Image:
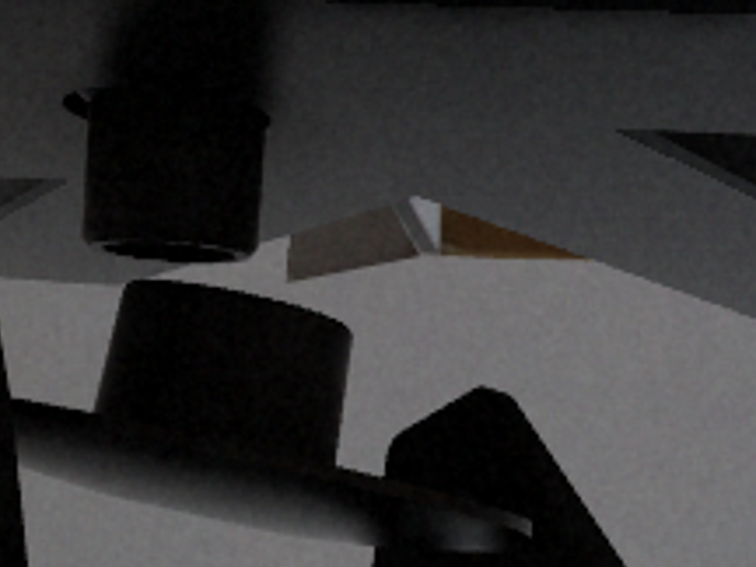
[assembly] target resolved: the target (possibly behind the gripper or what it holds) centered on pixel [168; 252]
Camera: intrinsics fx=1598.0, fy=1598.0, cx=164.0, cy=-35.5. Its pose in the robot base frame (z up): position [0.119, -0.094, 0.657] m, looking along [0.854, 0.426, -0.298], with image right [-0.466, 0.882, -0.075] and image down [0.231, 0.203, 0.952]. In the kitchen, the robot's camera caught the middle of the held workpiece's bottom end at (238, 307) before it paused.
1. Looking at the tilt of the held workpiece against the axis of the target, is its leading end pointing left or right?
Right
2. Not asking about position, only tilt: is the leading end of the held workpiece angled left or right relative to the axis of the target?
Right
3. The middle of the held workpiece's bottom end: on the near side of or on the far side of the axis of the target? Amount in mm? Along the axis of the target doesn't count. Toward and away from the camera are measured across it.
Can't tell exactly from this view: probably between 6 mm to the near side and 4 mm to the far side. I'd look again from closer, or from another side.
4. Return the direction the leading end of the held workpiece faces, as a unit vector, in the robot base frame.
[-0.03, 0.13, -0.99]
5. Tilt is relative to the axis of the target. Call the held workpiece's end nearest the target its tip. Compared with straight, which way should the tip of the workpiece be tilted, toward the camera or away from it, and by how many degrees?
Toward the camera, 2°
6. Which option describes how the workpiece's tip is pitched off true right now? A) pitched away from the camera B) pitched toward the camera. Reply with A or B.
A
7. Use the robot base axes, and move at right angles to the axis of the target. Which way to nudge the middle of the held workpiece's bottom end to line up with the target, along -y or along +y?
-y
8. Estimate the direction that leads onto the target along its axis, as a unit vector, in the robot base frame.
[0.00, 0.00, -1.00]
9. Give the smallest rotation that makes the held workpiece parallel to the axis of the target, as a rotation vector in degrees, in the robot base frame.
[-8, -2, 0]
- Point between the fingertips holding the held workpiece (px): (206, 346)
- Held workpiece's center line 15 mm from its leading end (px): (202, 495)
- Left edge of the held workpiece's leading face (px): (124, 283)
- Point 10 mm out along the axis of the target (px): (159, 373)
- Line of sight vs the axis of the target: 83 degrees
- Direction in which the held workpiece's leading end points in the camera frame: [0.21, -0.92, 0.32]
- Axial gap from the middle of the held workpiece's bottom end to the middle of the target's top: 4 mm
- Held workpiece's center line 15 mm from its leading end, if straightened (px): (226, 499)
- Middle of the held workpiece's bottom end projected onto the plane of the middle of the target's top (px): (241, 253)
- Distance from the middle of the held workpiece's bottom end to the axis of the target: 7 mm
